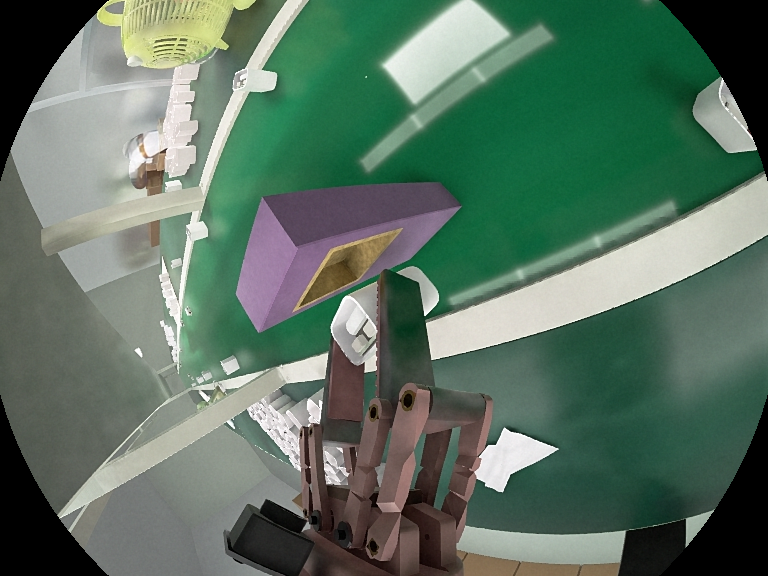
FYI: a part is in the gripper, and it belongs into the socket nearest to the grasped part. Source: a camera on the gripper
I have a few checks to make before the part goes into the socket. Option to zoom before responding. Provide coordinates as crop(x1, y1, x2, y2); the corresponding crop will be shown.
crop(270, 220, 450, 400)
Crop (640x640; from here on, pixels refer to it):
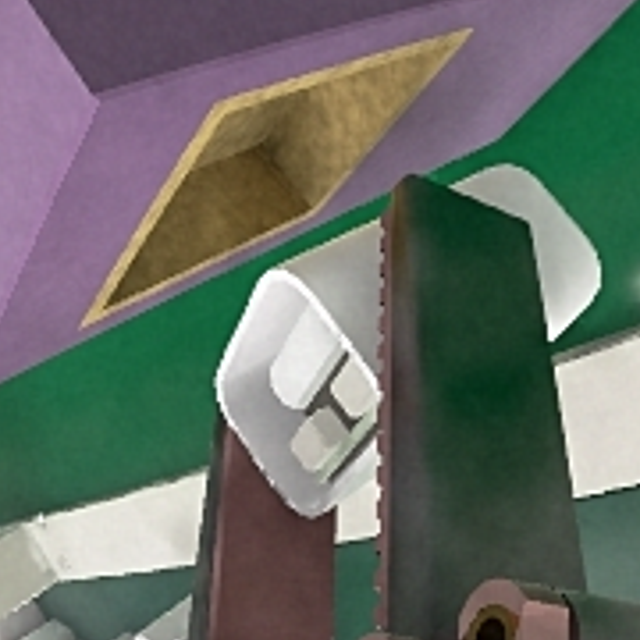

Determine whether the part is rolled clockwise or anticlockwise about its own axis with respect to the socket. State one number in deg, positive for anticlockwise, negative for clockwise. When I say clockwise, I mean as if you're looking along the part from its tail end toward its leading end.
10

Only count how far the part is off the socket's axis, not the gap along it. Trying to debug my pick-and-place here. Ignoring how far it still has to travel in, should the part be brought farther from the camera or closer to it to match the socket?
Closer

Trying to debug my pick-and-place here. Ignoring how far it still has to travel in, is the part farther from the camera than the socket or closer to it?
Farther

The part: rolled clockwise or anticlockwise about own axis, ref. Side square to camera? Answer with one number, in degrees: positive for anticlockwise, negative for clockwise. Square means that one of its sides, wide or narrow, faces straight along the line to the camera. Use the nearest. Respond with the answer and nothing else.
-35

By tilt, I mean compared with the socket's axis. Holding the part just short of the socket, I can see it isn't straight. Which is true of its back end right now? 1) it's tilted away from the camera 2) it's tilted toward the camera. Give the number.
2

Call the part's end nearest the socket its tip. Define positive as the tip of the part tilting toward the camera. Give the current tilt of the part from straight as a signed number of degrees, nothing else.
-7

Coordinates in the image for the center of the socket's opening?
(278, 173)

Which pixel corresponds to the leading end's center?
(353, 269)

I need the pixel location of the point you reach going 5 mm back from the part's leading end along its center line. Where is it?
(372, 294)

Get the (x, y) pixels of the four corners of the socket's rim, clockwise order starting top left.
(225, 113), (456, 40), (311, 211), (100, 311)

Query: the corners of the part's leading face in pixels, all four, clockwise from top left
(268, 260), (499, 152), (412, 275), (211, 383)

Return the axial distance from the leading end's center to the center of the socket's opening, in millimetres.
18 mm

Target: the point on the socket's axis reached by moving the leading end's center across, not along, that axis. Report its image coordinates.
(348, 264)

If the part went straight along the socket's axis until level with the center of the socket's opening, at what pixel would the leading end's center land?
(286, 181)
